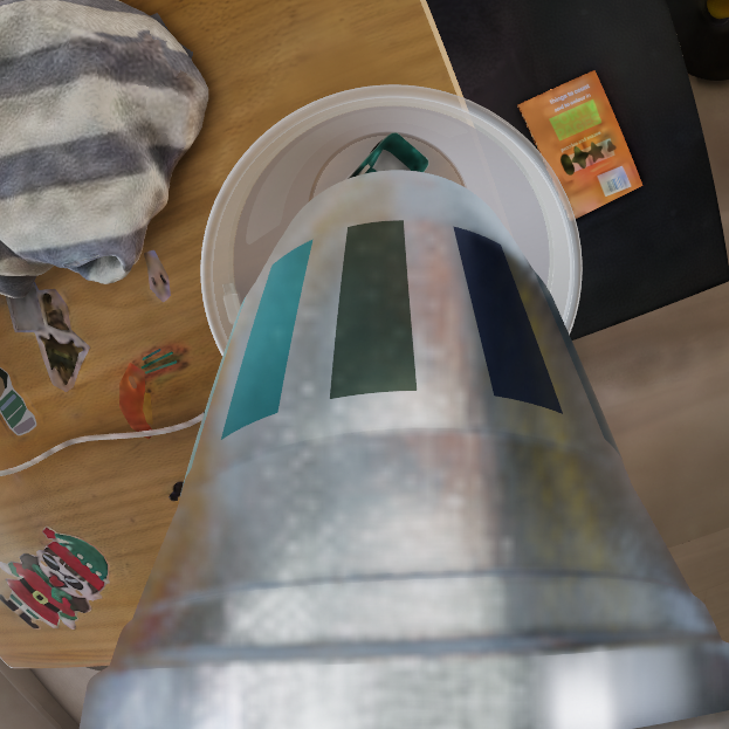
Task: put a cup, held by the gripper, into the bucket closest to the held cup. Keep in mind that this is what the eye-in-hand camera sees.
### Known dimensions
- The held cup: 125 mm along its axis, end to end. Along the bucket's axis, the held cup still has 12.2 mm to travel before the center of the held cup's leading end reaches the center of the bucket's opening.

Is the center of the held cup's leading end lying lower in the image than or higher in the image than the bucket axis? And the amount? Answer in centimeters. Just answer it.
0.62 cm higher
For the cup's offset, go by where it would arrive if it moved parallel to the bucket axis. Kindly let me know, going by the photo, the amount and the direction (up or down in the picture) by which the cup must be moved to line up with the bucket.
Down, 6.2 mm
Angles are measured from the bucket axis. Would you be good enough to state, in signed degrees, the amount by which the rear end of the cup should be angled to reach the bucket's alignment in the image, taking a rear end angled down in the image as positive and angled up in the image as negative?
-20°
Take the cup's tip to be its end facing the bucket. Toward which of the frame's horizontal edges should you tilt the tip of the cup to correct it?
Toward the bottom edge
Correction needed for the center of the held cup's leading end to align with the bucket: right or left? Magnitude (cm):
0.06 cm left
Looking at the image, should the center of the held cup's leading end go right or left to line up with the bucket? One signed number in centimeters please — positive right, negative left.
-0.06
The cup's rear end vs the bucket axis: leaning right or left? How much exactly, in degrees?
1° right
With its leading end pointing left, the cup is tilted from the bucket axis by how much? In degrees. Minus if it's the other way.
1
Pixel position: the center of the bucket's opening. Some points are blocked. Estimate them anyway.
(391, 286)
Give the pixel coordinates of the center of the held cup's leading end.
(393, 276)
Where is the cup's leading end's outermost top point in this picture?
(394, 167)
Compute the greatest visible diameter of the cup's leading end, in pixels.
236
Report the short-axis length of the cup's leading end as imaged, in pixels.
193
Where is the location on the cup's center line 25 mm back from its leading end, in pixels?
(397, 338)
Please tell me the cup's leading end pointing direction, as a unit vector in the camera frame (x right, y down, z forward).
[-0.06, -0.60, 0.80]
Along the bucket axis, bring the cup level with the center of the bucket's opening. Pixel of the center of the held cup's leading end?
(393, 265)
